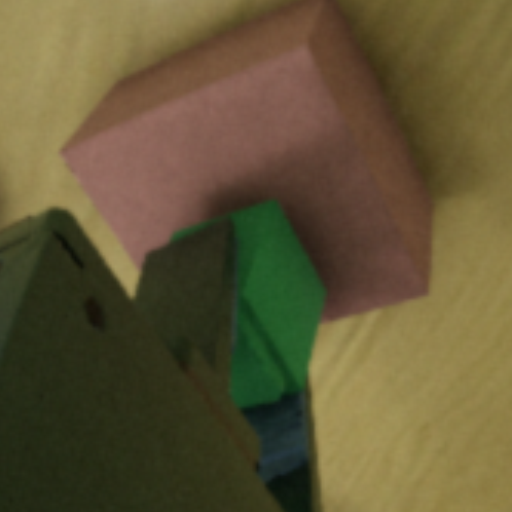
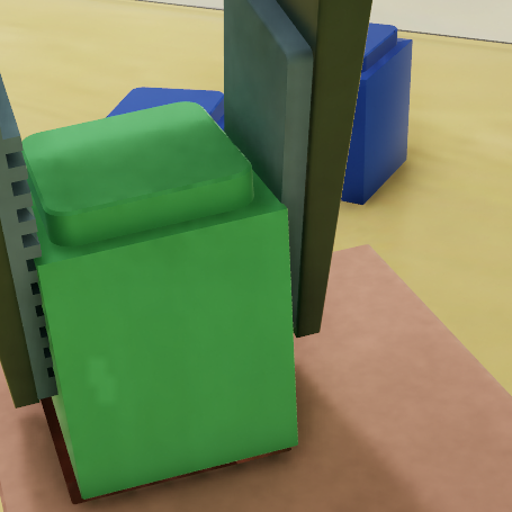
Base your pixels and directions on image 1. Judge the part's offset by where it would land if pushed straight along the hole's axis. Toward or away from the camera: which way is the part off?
Toward the camera
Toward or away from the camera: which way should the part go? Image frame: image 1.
Away from the camera
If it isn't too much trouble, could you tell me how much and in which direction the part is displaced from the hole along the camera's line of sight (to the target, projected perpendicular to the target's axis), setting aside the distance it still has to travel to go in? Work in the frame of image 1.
1.7 mm toward the camera
